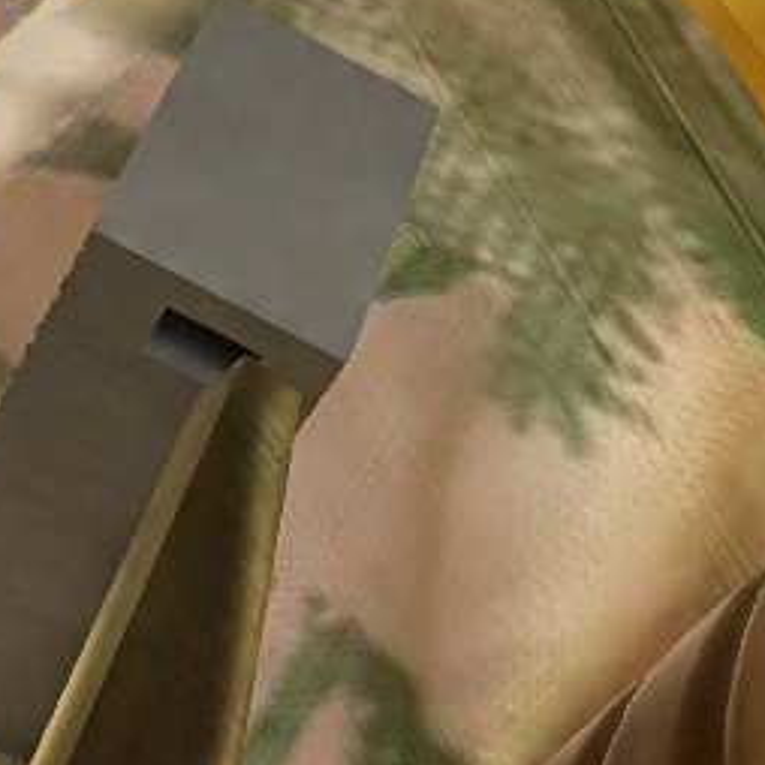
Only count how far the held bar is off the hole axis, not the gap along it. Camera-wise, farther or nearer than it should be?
Nearer
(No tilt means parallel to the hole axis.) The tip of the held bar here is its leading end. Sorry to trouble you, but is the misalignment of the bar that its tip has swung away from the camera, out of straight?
Yes
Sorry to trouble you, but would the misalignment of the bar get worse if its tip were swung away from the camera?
Yes
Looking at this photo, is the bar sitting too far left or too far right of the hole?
It's sitting too far right.
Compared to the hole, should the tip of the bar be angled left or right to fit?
Right.
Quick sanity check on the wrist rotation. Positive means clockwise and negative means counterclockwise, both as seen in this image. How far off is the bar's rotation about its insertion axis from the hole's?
15°
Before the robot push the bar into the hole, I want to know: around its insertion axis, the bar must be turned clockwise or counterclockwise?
Counterclockwise
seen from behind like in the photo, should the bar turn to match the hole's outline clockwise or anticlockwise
anticlockwise
